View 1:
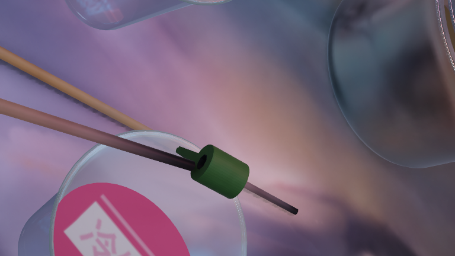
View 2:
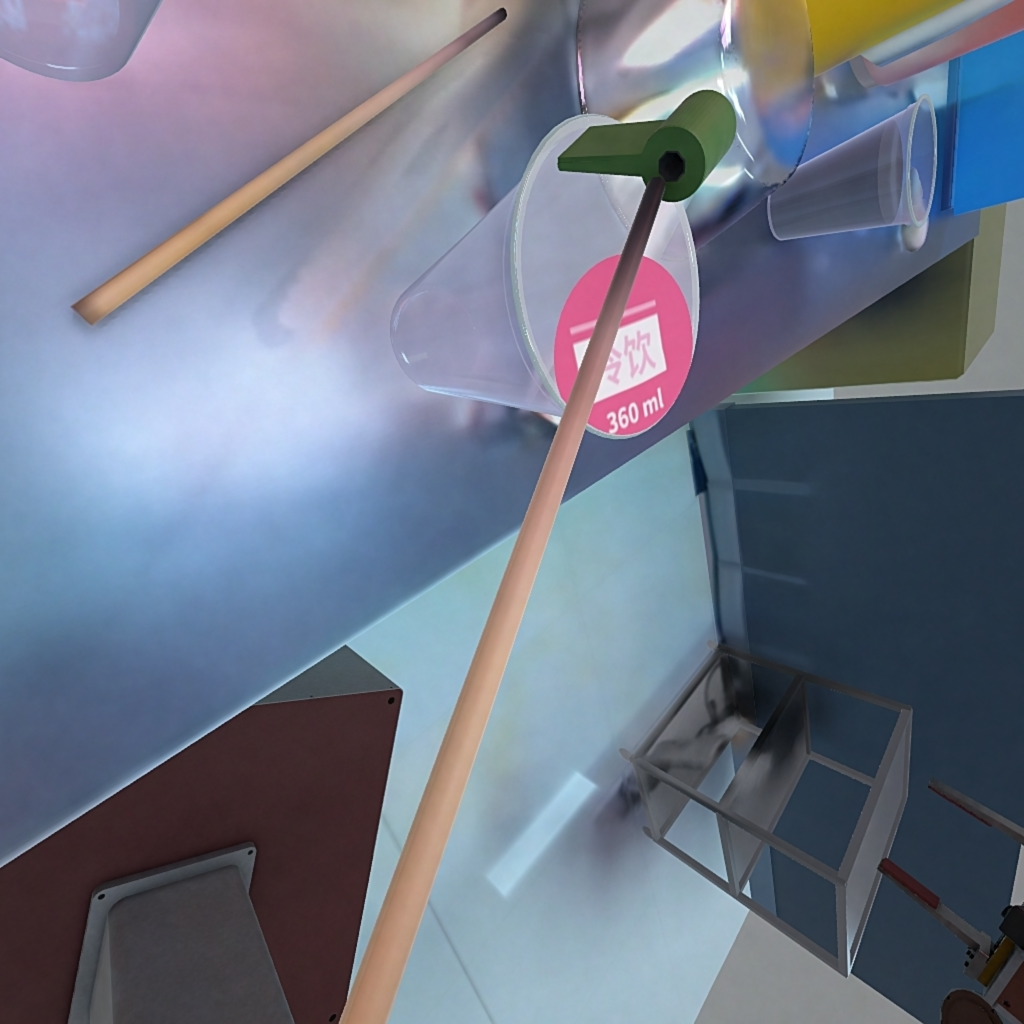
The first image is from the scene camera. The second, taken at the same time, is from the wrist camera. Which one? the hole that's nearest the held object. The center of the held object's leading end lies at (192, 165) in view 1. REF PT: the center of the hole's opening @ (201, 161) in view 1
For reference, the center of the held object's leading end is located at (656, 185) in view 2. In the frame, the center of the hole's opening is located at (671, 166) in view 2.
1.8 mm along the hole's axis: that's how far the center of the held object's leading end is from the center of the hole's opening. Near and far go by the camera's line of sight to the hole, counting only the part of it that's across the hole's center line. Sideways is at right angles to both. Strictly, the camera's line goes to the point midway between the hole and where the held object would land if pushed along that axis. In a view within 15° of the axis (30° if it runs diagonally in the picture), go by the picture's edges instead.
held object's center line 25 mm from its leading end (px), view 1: (144, 151)
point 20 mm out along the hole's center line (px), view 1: (163, 141)
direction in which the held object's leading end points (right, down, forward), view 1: [0.76, 0.28, 0.58]
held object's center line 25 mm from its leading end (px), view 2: (632, 254)
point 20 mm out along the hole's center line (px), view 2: (635, 208)
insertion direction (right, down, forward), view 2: [0.54, -0.76, 0.36]
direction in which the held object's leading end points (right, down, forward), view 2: [0.33, -0.89, 0.32]
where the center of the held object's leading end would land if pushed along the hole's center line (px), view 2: (659, 182)
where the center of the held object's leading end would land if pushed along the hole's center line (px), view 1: (195, 167)
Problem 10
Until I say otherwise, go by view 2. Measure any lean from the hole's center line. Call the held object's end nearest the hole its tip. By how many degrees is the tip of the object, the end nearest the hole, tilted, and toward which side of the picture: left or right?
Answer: 15° to the left
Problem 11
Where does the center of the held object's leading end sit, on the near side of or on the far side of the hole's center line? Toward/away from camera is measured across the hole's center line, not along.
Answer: far side
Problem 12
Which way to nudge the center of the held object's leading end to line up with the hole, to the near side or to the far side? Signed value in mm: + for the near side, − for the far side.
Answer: 4.8
